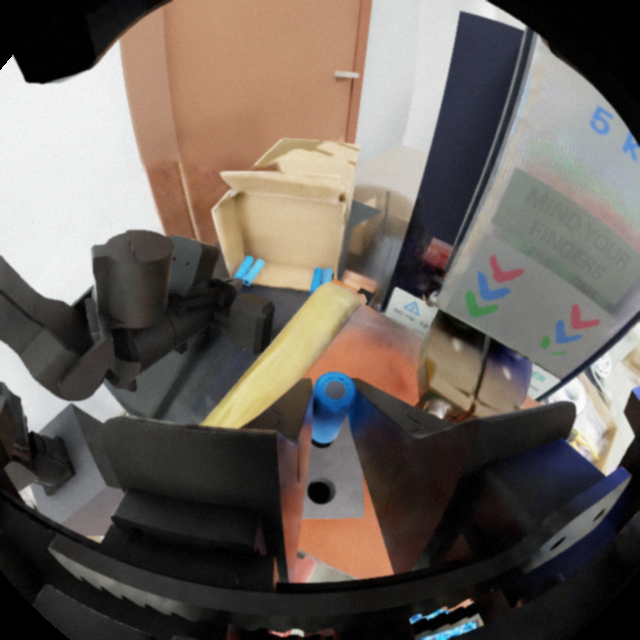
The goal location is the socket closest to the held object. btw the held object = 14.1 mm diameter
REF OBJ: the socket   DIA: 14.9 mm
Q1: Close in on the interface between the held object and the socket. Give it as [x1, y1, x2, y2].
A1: [280, 370, 380, 470]
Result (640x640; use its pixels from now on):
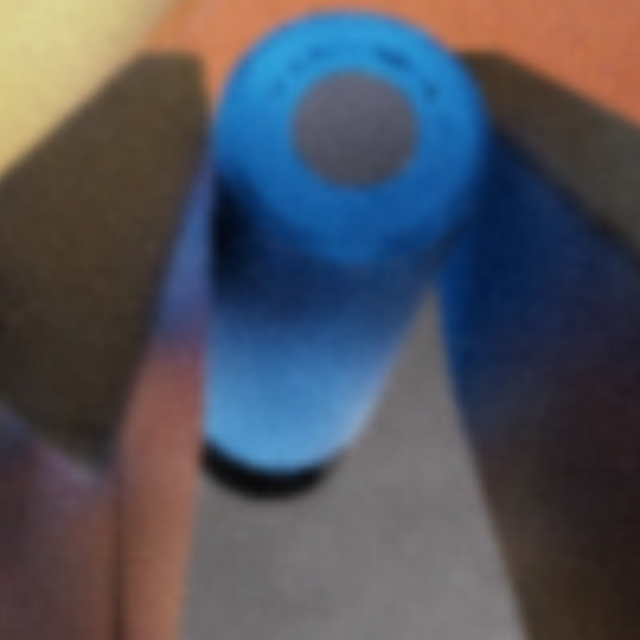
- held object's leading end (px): [279, 382]
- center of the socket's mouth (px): [267, 418]
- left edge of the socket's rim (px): [182, 416]
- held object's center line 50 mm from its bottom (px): [355, 126]
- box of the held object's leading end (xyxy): [185, 295, 372, 471]
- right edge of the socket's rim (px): [353, 419]
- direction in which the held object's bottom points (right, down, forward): [-0.06, 0.61, 0.79]
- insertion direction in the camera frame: [-0.06, 0.61, 0.79]
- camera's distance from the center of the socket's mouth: 16.1 cm
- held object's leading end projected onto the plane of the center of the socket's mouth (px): [260, 449]
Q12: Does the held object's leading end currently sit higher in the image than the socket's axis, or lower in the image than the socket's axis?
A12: lower
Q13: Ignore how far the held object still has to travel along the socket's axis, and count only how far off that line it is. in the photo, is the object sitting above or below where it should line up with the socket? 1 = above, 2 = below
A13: 2
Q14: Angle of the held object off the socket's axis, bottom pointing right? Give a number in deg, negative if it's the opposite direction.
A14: 0
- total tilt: 0 degrees
